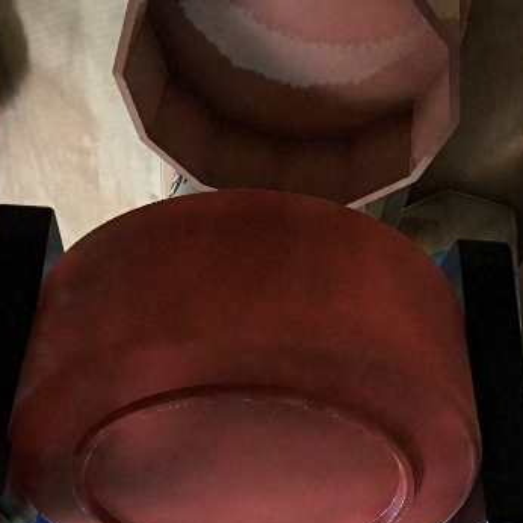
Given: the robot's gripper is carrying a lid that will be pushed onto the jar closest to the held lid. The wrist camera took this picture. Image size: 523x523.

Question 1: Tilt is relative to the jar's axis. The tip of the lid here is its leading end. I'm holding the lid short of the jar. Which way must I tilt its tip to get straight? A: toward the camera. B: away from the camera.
A
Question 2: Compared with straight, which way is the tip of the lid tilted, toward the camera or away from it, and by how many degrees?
Away from the camera, 8°
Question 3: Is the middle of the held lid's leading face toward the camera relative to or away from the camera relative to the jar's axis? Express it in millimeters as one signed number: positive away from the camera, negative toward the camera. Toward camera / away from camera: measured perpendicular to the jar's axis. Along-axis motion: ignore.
14.3
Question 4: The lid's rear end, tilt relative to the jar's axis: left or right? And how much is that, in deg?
Right, 7°
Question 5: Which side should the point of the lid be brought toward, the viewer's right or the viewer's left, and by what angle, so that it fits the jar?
The viewer's right, 7°
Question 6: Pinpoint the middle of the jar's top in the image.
(284, 97)
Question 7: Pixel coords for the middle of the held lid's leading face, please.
(247, 353)
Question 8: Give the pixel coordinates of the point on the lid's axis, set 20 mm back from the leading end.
(244, 488)
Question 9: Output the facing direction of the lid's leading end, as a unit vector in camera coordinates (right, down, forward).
[0.01, -0.74, 0.68]
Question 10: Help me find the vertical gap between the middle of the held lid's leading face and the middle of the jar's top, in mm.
34.5 mm
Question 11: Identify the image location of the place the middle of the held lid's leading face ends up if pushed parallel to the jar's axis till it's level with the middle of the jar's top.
(280, 168)
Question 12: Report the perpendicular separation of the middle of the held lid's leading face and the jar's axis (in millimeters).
14.4 mm
